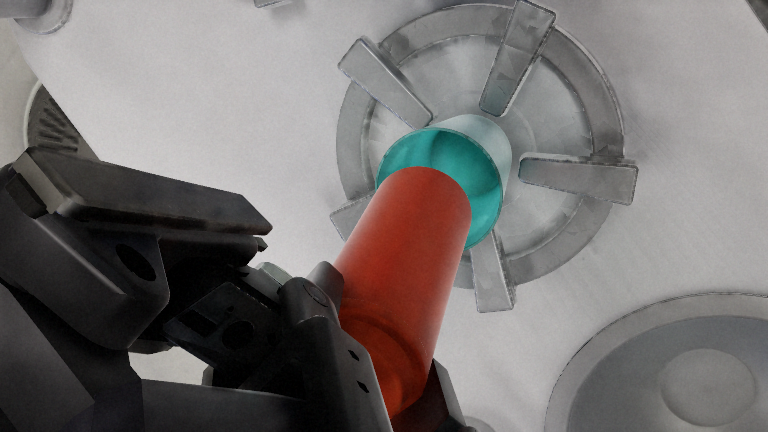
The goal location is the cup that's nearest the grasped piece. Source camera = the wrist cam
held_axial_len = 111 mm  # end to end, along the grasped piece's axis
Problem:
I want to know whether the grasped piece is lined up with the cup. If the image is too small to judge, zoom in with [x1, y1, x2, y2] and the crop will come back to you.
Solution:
[200, 52, 580, 432]
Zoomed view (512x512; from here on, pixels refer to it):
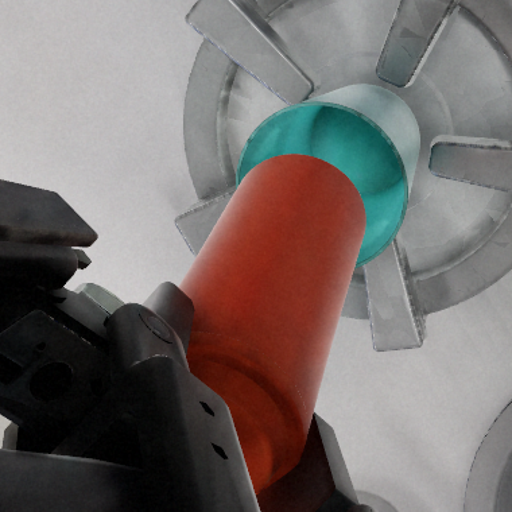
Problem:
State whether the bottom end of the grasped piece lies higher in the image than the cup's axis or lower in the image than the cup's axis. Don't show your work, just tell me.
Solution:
lower
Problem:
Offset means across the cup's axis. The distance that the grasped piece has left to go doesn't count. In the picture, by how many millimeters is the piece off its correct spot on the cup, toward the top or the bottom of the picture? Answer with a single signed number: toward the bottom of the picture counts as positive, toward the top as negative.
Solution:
+3.3 mm
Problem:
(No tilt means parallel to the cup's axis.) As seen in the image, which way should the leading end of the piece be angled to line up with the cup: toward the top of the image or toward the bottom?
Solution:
bottom
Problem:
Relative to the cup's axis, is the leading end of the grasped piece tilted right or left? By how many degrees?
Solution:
3 degrees left
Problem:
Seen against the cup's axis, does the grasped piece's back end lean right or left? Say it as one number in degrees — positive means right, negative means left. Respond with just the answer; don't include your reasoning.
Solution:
+3
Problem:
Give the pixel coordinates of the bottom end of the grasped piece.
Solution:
(299, 215)
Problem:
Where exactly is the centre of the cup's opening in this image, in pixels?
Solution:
(319, 189)
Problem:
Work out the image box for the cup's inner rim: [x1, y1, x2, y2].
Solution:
[239, 106, 403, 269]
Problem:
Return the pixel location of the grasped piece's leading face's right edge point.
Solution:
(366, 220)
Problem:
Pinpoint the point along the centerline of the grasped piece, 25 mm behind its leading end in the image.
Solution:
(278, 263)
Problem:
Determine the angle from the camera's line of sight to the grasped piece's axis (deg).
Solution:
29
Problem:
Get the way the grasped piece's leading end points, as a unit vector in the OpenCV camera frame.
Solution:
[0.24, -0.45, 0.86]
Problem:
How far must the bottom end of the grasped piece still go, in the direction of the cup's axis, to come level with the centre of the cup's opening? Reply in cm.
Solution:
1.46 cm
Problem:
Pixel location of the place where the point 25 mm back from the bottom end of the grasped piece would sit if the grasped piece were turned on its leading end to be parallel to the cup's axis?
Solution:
(273, 245)
